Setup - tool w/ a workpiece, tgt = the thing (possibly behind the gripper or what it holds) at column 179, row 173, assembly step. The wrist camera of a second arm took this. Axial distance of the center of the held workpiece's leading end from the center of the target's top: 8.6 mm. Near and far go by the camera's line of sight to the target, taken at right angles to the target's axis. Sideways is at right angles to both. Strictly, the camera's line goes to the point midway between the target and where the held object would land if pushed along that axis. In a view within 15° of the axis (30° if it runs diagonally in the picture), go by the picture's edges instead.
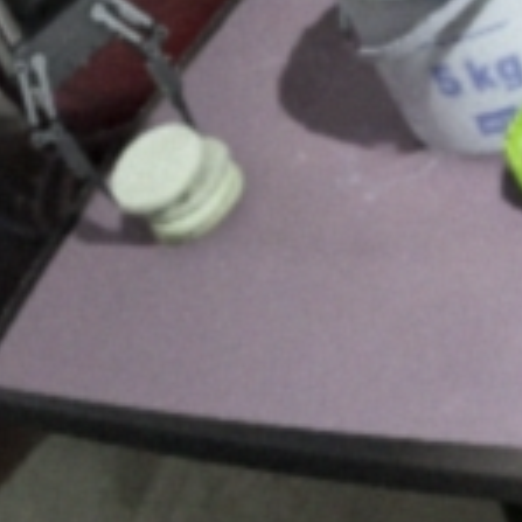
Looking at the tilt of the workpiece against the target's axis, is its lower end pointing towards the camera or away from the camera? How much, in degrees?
away, 9 degrees
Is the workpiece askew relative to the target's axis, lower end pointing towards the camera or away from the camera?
away
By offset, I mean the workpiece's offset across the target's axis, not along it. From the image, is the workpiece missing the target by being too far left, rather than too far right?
Yes
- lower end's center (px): (159, 172)
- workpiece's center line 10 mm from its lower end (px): (153, 162)
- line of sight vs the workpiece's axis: 54 degrees
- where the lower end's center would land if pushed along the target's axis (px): (165, 182)
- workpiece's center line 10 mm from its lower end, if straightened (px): (152, 161)
